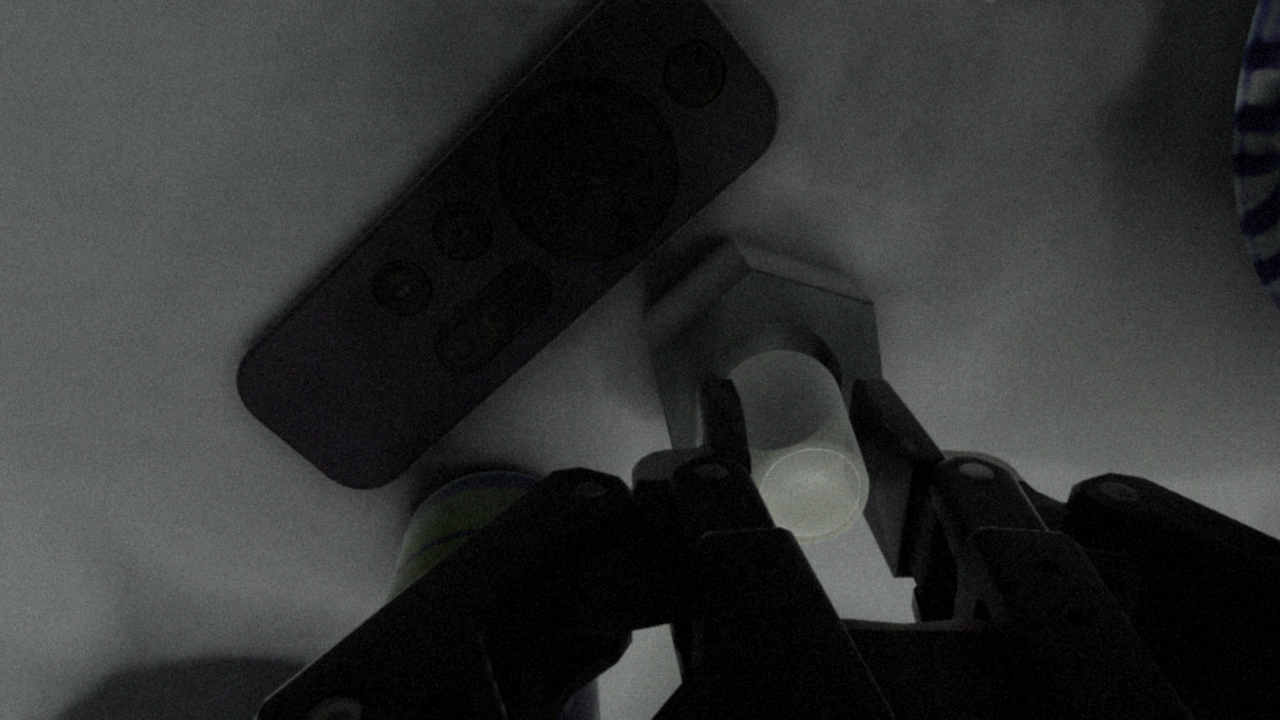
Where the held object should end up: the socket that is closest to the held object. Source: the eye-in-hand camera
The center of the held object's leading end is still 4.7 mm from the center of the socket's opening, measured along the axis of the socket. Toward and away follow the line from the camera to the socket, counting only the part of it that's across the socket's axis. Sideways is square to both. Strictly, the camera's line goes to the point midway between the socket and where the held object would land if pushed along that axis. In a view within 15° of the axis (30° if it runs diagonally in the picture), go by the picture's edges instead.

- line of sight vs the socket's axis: 28°
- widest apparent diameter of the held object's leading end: 125 px
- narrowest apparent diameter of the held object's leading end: 110 px
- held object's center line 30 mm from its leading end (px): (803, 479)
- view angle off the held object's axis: 28°
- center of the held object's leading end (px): (778, 406)
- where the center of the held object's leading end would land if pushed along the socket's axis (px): (773, 397)
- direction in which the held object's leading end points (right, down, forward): [0.00, -0.39, 0.92]
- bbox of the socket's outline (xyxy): [703, 323, 841, 450]
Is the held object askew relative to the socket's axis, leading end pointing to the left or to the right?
right
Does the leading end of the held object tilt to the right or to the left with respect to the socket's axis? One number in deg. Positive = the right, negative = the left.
+3
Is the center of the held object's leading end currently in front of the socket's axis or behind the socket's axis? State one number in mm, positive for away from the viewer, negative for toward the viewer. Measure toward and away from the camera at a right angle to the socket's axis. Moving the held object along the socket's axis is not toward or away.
+2.0
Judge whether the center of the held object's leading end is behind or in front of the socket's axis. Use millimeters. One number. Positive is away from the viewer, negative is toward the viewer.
+2.0
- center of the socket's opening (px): (772, 388)
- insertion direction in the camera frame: [-0.06, -0.39, 0.92]
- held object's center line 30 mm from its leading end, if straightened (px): (813, 478)
